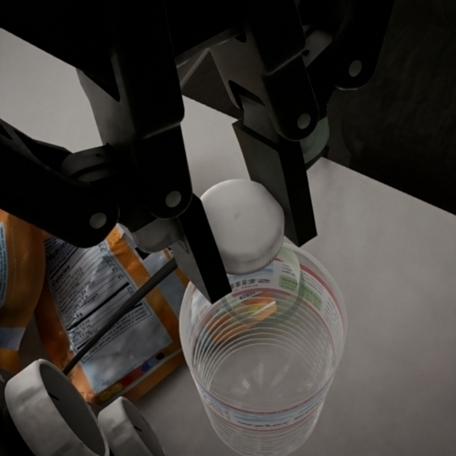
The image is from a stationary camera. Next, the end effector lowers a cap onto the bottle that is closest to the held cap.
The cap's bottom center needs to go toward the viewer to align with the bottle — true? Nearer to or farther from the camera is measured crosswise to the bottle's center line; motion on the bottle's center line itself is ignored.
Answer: Yes
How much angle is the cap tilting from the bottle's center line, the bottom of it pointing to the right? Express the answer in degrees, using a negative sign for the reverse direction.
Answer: -2
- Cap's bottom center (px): [238, 234]
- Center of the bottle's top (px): [261, 284]
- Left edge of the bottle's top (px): [217, 287]
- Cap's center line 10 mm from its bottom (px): [238, 218]
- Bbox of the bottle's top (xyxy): [218, 245, 304, 325]
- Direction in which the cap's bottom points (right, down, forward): [0.03, 0.47, 0.88]
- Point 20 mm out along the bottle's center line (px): [260, 258]
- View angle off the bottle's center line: 23 degrees
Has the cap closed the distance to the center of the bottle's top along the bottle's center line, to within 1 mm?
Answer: No
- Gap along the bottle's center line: 17.0 mm
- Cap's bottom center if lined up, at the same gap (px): [260, 262]
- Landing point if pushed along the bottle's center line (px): [241, 257]
